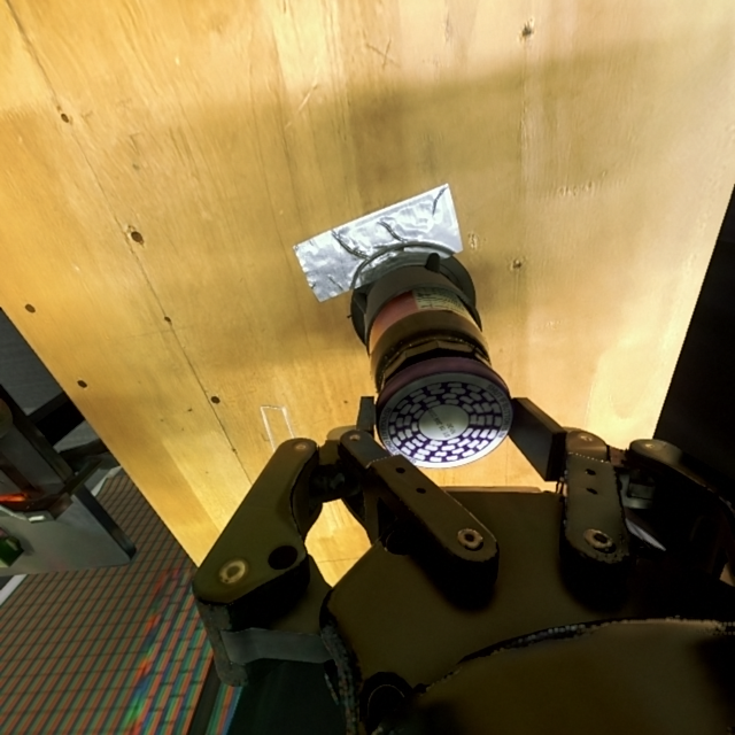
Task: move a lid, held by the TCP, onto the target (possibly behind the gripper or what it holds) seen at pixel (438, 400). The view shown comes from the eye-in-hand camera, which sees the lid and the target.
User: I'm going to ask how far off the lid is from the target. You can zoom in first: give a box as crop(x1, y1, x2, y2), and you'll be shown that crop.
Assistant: crop(340, 290, 580, 530)
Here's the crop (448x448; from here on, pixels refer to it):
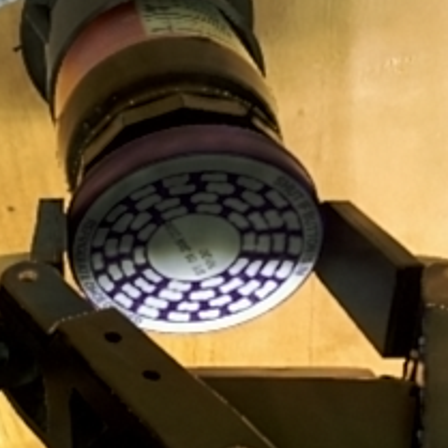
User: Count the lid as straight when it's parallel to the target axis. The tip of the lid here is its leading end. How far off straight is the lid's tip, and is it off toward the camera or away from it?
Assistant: 5°, toward the camera
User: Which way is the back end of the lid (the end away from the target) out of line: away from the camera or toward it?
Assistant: Away from the camera
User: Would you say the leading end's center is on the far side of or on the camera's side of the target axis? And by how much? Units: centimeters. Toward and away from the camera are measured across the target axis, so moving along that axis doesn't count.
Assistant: 0.3 cm to the far side
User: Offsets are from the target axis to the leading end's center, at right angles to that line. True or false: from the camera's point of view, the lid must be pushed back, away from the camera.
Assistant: False
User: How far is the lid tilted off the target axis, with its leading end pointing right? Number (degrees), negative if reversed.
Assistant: +1
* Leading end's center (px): [188, 228]
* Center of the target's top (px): [184, 206]
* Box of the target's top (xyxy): [75, 107, 298, 288]
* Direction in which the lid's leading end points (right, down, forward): [0.01, -0.57, 0.82]
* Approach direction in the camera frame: [0.02, -0.50, 0.87]
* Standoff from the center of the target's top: 0.6 cm
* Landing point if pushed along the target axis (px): [185, 215]
